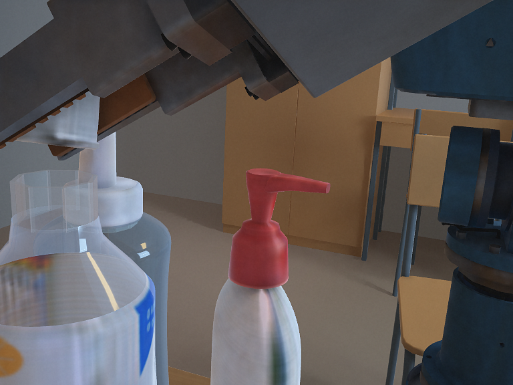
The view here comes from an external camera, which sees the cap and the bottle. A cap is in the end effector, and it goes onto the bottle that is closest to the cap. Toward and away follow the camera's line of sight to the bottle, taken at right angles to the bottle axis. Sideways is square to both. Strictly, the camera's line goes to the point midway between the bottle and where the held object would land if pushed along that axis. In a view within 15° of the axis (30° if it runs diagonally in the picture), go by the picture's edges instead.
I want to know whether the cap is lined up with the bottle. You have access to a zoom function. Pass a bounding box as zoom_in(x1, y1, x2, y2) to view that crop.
zoom_in(0, 90, 170, 260)
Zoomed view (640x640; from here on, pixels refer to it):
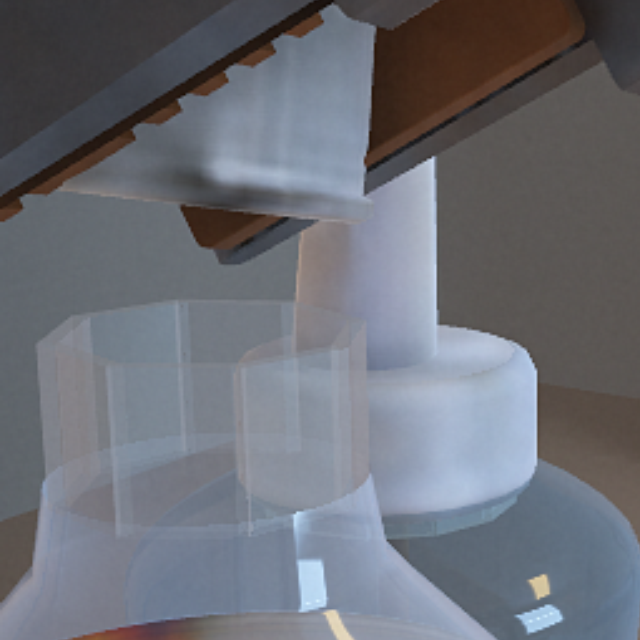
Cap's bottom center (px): (164, 200)
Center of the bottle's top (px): (207, 331)
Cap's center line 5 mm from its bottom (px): (170, 134)
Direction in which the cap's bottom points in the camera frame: [-0.12, 0.99, 0.05]
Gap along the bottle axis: 11.1 mm
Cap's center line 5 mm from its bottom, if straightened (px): (160, 134)
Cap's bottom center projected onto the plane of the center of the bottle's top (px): (172, 342)
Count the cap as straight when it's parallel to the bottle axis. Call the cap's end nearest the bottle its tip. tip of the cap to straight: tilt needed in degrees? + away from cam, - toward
+9°
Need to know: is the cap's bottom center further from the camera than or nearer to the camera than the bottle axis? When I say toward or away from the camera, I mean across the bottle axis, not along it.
Nearer
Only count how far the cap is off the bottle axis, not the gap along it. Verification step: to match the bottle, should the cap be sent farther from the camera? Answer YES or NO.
YES
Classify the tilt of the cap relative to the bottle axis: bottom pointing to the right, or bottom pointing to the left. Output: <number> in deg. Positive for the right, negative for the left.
-8
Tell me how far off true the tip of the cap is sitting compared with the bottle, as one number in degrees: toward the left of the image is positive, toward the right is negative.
8°
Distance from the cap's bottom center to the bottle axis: 4.2 mm
